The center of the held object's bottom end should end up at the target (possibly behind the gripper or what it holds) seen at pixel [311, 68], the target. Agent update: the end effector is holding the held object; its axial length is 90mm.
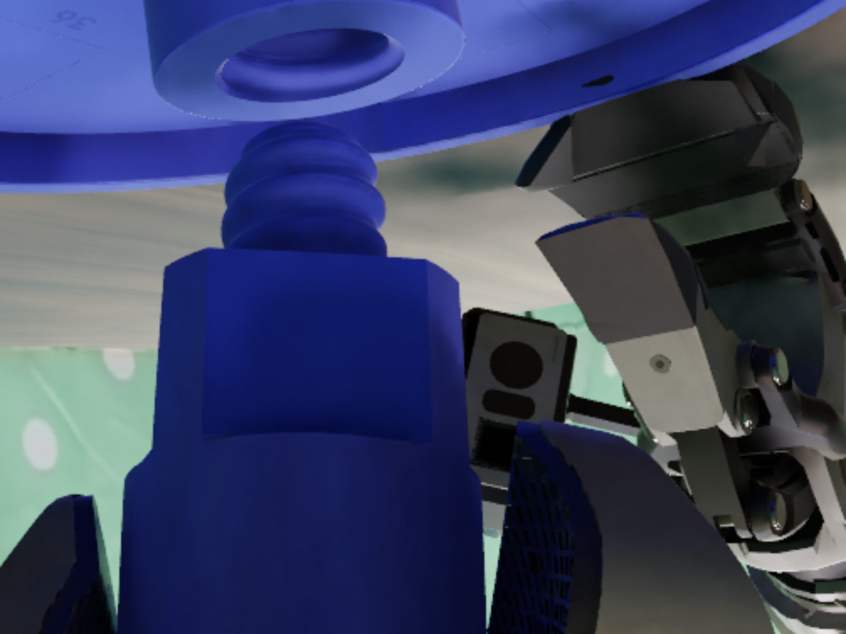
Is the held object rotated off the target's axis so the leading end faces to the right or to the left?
right
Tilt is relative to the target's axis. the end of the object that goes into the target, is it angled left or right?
right
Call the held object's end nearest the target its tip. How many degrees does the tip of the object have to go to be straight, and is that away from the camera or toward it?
18°, toward the camera
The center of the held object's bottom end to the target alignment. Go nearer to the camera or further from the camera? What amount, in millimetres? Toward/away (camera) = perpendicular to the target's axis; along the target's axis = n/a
nearer, 3.5 mm
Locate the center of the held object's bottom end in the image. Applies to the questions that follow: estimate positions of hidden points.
(303, 154)
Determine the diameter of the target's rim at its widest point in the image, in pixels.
186 px
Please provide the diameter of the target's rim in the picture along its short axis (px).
67 px
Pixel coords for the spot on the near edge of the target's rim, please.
(306, 32)
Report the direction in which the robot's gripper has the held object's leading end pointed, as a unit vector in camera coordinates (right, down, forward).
[0.00, -0.96, 0.29]
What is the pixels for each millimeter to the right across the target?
7.2
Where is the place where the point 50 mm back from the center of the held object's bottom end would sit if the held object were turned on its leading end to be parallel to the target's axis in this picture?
(356, 510)
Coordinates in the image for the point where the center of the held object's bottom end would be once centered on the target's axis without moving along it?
(323, 144)
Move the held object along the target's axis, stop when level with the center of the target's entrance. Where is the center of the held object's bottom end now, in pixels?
(292, 80)
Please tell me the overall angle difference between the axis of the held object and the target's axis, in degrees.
20 degrees
